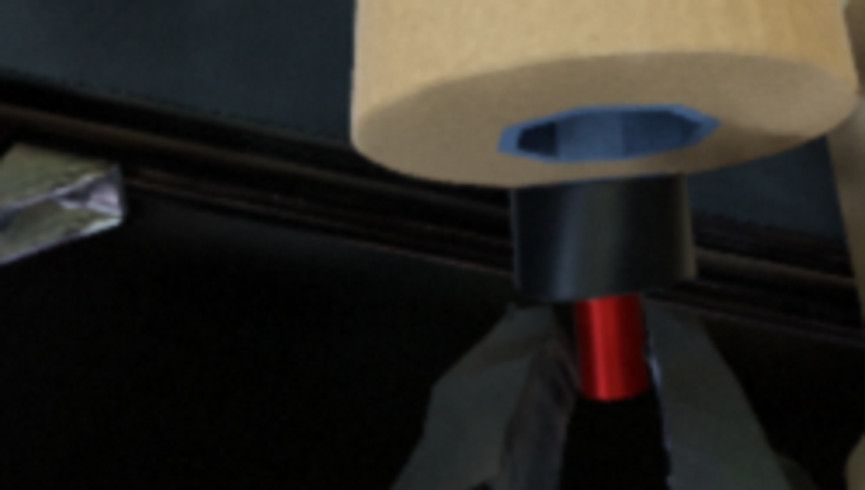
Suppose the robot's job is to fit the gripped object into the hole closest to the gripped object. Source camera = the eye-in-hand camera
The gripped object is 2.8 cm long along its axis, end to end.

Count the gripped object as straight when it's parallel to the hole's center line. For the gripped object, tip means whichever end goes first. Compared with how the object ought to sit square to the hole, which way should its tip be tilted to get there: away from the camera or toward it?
Away from the camera

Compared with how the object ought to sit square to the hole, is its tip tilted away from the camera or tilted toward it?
Toward it

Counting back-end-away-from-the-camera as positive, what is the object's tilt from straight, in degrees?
12.4 degrees

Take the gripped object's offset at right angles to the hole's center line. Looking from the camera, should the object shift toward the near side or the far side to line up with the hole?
Far side

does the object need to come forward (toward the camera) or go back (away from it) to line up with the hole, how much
back, 7.3 mm

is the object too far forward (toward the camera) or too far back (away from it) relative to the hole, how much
too far forward, 7.3 mm

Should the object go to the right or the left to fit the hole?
It should go to the right.

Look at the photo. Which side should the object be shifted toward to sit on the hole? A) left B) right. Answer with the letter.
B

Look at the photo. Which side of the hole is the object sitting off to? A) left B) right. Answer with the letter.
A
